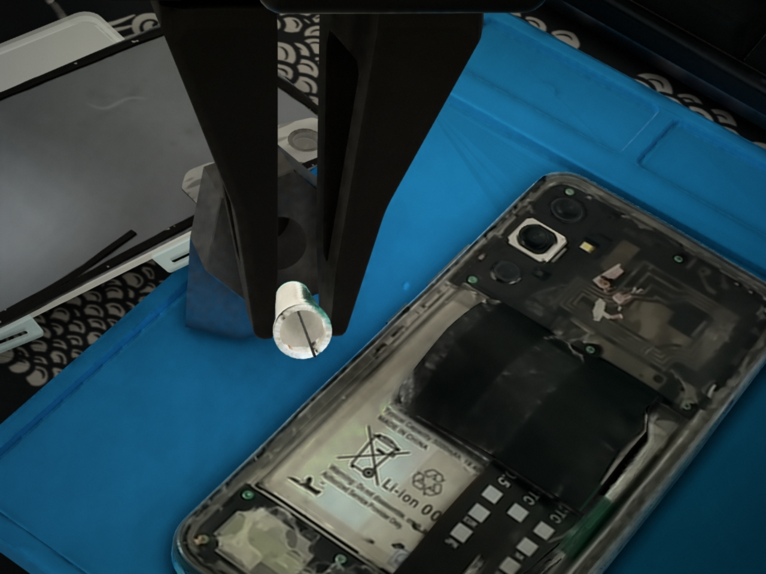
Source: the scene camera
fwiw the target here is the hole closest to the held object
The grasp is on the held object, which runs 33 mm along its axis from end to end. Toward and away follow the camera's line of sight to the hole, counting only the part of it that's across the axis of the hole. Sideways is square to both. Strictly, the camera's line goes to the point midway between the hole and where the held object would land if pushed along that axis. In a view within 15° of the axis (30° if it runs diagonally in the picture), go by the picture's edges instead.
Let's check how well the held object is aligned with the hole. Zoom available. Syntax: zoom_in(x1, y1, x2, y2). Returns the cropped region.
zoom_in(150, 180, 370, 400)
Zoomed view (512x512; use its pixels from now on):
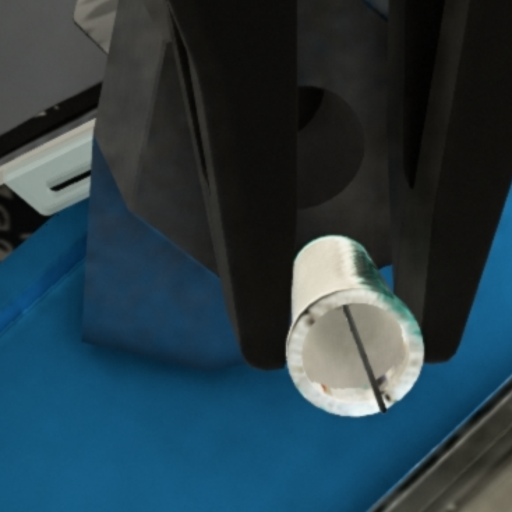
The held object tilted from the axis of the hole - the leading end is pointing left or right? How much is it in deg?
right, 4°
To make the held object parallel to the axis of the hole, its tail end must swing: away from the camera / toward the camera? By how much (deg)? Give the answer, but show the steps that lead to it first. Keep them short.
If it were straight, the held object would be seen about 23° from end-on
It's seen about 20° from end-on
Its tail end leans 23 - 20 = 3° toward the camera, so its leading end points away from the camera
=> away, 3°
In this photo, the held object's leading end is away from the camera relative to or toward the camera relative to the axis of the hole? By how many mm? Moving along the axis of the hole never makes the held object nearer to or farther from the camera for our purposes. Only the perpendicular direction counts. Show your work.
Leading end at x=332, y=272, hole at x=299, y=148
Gap along the axis ≈ 17.7 mm
Pushed straight in, it lands at x=295, y=209
Its miss has a component of 50.3 px away from the camera
Scale that way ≈ 9.82 px/mm
Offset = 50.3 / 9.82 = 5.1 mm
=> away, 5.1 mm
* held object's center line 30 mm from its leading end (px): x=367, y=388
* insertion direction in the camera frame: [-0.24, -0.33, 0.91]
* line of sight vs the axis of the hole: 21°
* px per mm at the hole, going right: 10.6
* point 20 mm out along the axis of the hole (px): x=341, y=217
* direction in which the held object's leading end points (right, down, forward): [-0.15, -0.32, 0.93]
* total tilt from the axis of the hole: 6°
